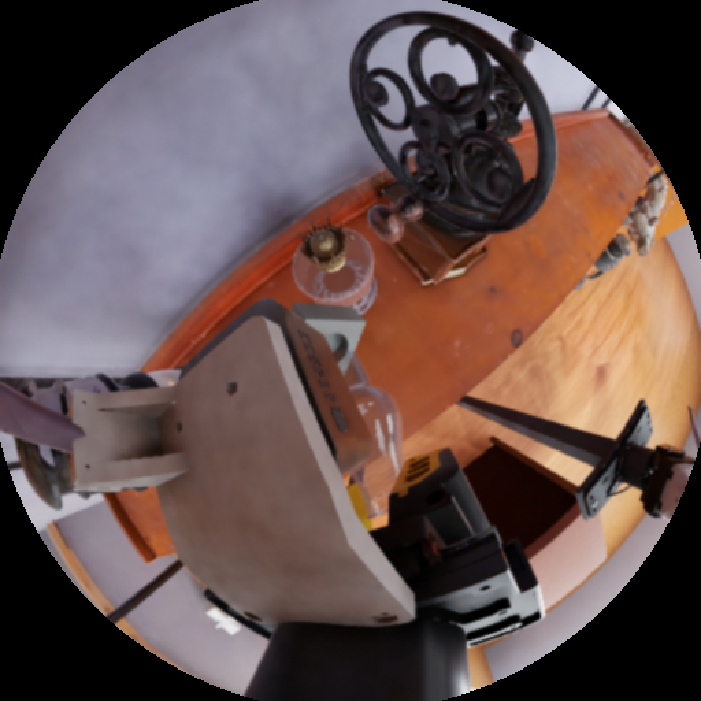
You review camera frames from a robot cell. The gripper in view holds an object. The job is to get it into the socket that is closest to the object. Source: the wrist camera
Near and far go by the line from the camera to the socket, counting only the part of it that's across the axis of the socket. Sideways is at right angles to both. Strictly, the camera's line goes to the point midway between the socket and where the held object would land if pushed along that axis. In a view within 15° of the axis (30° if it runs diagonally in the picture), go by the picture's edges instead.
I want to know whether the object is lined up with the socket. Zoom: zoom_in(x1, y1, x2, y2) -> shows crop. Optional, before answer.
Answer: zoom_in(260, 300, 500, 540)
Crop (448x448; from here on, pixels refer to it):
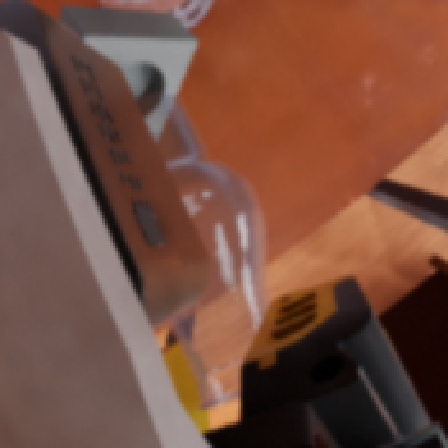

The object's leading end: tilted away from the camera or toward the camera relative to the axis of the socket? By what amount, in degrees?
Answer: toward, 5 degrees

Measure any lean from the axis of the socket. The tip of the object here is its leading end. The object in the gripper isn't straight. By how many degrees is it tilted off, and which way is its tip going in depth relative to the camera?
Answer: 5°, tip toward the camera

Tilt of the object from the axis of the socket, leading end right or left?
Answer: right

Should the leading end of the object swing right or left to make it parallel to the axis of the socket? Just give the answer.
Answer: left
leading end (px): (148, 114)
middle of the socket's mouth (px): (129, 97)
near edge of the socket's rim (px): (110, 73)
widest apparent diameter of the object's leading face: 72 px
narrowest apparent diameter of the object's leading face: 41 px
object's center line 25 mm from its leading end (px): (168, 169)
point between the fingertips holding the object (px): (235, 333)
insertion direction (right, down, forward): [-0.49, -0.59, 0.64]
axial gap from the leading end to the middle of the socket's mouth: 12.8 mm
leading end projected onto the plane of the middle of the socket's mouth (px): (133, 94)
